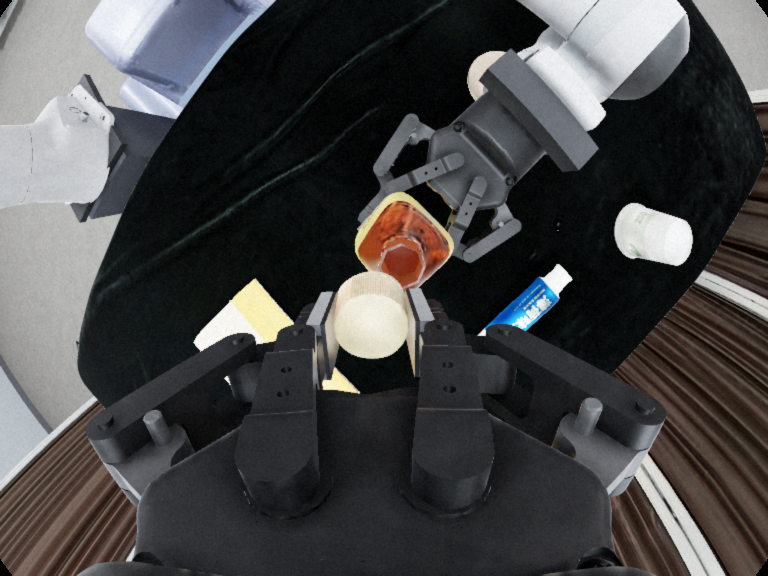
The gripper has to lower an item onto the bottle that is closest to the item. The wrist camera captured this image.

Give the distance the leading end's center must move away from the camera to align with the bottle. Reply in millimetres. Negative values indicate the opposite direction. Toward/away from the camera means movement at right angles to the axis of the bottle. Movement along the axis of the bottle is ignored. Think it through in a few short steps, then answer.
Leading end at [371, 301], bottle at [401, 266]
Gap along the axis ≈ 23.0 mm
Pushed straight on, it lands at [375, 286]
Its miss has a component of 24.1 px farther from the camera
Scale that way ≈ 1.86 px/mm
Offset = 24.1 / 1.86 = 13.0 mm
So: -13.0
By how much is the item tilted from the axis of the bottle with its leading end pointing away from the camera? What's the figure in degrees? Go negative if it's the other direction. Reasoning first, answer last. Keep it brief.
If it were straight, the item would be seen about 20° from end-on
It's seen about 25° from end-on
Its back end leans 25 - 20 = 5° farther from the camera, so its leading end points closer to the camera
So: -5
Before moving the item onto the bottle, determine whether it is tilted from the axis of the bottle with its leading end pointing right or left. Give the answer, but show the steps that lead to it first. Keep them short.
Leading end at [371, 301]
20 mm back along its center line: [370, 322]
If it were straight, that would be at [366, 318]
The difference has a component of 5.0 px right
At about 2.5 px/mm, that's 5.0 / 2.5 = 2.0 mm
Its back end leans asin(2.0 / 20) = 6° that way, so its leading end points left
So: Left
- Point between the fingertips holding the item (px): [372, 317]
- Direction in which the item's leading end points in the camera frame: [-0.03, -0.38, 0.93]
